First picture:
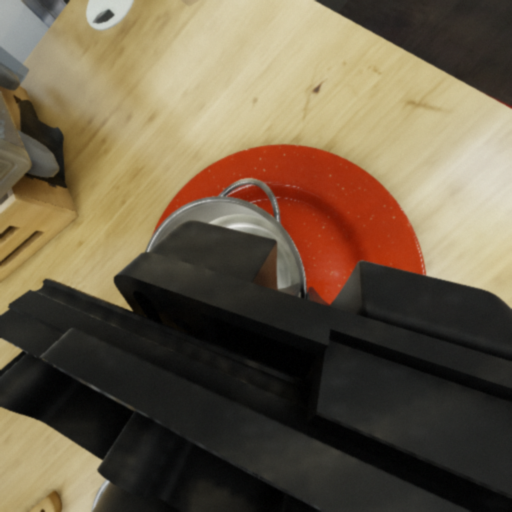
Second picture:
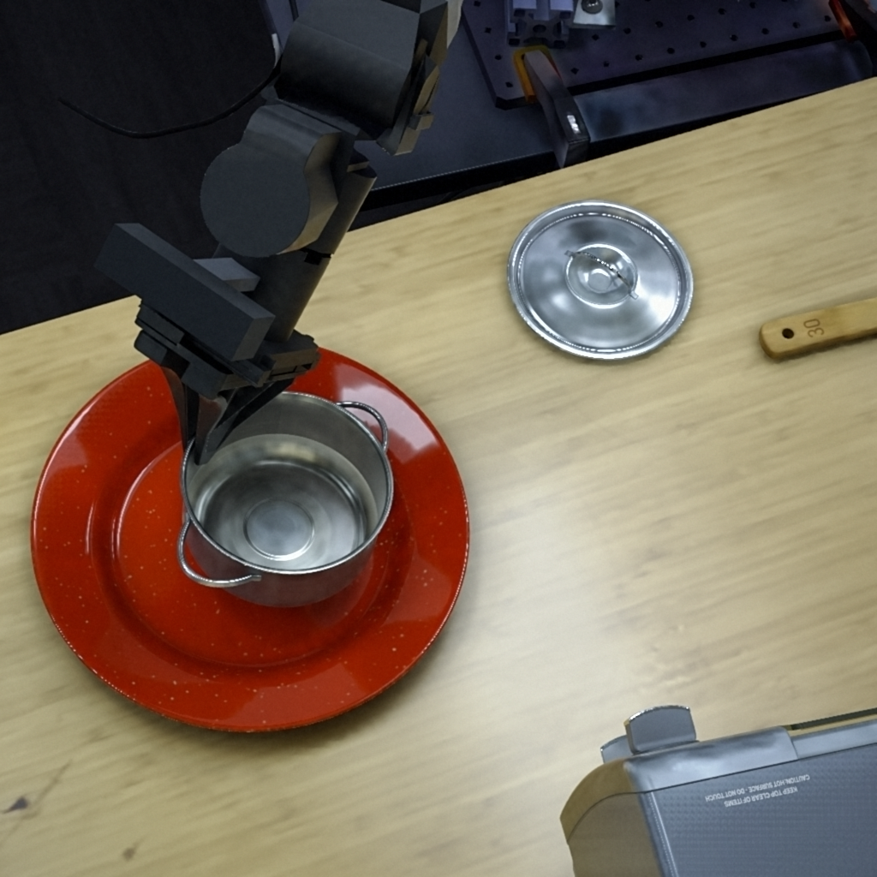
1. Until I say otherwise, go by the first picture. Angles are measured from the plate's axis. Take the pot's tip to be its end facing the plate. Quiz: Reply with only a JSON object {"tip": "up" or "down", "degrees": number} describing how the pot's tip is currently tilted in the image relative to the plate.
{"tip": "up", "degrees": 6}

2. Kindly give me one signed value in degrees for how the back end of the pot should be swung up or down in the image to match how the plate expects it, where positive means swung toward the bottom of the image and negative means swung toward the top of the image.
-6°

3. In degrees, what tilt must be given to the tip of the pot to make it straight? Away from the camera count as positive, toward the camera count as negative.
+2°

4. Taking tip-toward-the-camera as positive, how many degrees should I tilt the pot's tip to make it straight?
-2 degrees

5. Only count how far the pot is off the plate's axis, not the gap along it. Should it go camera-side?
Yes.
